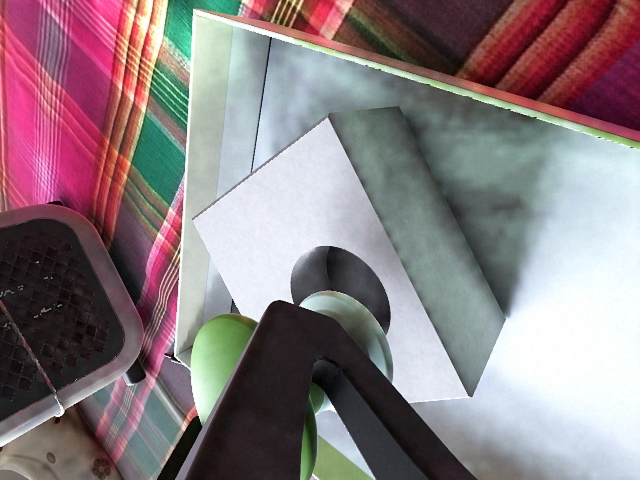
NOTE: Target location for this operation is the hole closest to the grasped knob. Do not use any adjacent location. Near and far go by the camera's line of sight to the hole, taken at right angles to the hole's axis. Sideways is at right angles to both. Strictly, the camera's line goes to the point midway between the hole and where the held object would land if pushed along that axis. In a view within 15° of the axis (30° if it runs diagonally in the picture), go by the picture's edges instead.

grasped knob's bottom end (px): (339, 351)
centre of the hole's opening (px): (336, 301)
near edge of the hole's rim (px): (371, 268)
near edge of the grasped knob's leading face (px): (379, 320)
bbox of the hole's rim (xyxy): [290, 245, 390, 353]
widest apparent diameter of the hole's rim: 119 px
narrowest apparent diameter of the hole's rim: 87 px
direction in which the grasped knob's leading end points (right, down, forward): [0.65, -0.13, 0.75]
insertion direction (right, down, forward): [0.56, -0.30, 0.77]
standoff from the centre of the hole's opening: 14.0 mm
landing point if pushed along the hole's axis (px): (366, 325)
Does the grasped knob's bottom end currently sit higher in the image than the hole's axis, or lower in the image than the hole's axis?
lower
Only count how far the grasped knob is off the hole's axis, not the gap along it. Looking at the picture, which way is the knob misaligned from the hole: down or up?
Down
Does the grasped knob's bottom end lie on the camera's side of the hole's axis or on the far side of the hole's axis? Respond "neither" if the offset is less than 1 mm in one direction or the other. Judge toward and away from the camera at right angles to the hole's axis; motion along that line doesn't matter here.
camera's side
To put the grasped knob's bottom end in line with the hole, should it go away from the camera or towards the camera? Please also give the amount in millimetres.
away, 2.7 mm
